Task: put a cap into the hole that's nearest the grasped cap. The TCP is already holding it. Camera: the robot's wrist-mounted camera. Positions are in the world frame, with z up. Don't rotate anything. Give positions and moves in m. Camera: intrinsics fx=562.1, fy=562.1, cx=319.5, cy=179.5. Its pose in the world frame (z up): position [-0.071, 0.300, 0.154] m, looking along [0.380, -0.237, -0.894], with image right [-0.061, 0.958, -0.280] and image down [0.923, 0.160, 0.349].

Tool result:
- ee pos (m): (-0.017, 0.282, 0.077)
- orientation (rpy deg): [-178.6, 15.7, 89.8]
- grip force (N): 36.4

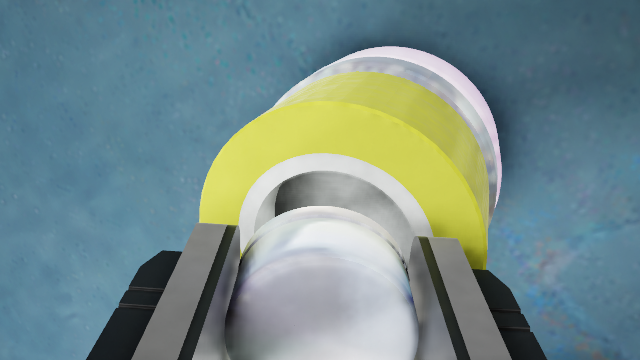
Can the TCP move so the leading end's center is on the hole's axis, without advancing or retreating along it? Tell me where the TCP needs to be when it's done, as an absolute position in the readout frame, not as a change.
(-0.020, 0.282, 0.077)
